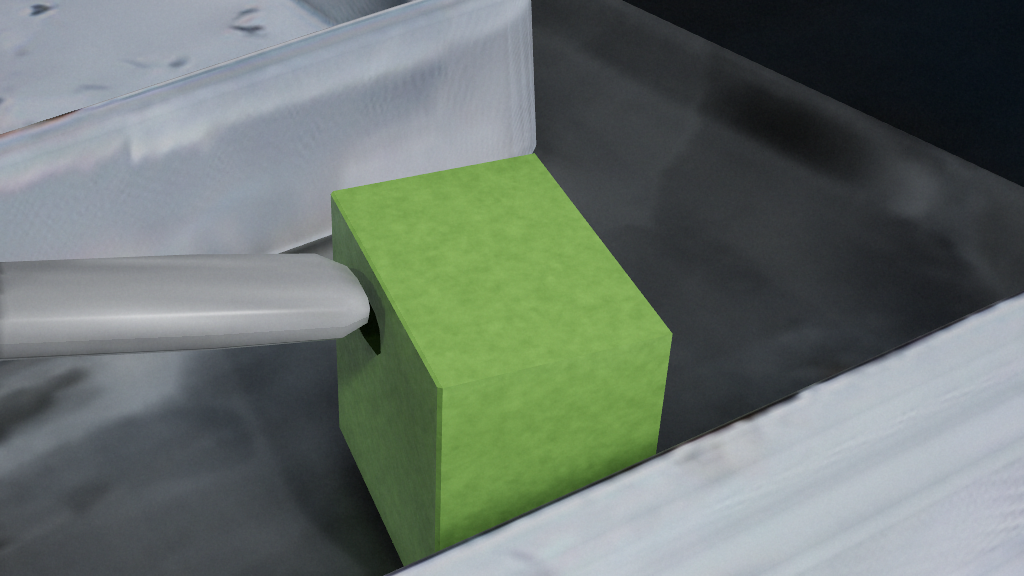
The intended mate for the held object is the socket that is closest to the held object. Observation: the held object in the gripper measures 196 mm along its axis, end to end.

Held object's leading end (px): (360, 294)
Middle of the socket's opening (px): (361, 310)
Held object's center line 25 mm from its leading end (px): (212, 300)
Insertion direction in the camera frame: [0.92, -0.20, 0.33]
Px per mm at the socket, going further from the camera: 1.3
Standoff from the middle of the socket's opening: 3 mm
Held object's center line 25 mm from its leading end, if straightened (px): (211, 325)
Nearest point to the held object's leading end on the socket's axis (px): (345, 314)
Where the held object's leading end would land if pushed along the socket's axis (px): (377, 290)

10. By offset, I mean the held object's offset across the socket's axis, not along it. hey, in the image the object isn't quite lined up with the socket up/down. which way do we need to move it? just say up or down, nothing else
down

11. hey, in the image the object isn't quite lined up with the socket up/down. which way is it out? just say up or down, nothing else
up

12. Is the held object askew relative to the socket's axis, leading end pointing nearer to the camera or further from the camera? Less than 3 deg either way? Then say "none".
Further

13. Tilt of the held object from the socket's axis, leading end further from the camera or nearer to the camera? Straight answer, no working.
Further

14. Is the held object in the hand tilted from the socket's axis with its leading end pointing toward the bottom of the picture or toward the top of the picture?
Down

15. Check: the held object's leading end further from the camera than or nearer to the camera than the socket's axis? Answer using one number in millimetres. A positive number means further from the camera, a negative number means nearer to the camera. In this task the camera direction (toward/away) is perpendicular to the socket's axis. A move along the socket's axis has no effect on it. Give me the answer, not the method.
-14

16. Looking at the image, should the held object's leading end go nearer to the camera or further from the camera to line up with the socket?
Further
